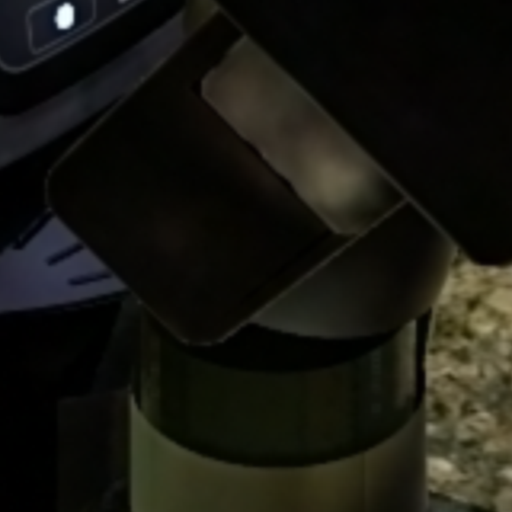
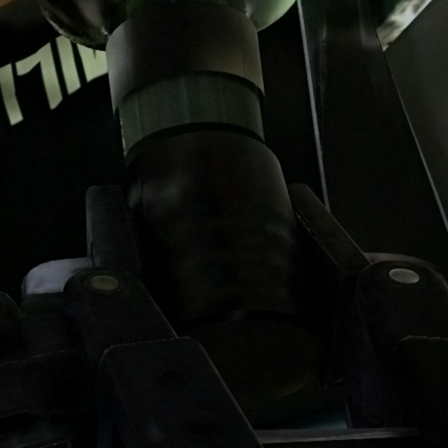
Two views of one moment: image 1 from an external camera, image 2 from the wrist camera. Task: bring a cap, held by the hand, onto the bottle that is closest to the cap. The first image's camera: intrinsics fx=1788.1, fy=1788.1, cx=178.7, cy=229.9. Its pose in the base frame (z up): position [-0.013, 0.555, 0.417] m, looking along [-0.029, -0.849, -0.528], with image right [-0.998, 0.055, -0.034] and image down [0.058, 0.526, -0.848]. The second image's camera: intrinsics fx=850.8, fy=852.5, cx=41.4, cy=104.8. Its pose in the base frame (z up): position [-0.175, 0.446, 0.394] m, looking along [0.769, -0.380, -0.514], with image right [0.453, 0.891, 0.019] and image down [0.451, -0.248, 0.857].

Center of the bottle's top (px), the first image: (276, 291)
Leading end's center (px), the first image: (294, 232)
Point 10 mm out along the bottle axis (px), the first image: (275, 205)
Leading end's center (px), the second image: (199, 185)
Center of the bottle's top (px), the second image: (194, 156)
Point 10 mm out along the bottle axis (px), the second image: (200, 203)
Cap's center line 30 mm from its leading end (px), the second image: (226, 326)
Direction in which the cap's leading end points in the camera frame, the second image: [-0.01, -0.71, 0.71]
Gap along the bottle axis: 7.2 mm
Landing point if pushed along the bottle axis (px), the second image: (195, 152)
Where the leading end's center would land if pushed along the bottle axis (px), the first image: (294, 294)

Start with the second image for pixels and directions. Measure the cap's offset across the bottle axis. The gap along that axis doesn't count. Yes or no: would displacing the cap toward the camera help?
No

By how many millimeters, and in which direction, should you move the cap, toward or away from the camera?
1.9 mm away from the camera

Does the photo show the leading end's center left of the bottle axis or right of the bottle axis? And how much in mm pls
Right, 0.3 mm

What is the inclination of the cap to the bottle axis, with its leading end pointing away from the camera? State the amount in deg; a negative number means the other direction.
14

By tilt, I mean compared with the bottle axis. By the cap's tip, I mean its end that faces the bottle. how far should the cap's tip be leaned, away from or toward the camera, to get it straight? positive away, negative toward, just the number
-14°

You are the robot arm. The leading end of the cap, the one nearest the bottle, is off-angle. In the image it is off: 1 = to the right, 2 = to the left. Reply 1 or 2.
2

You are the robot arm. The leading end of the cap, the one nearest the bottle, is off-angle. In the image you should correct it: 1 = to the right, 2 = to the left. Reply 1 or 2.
1

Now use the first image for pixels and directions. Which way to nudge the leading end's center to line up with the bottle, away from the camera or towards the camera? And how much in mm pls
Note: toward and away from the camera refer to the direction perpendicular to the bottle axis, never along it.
Away, 0.5 mm
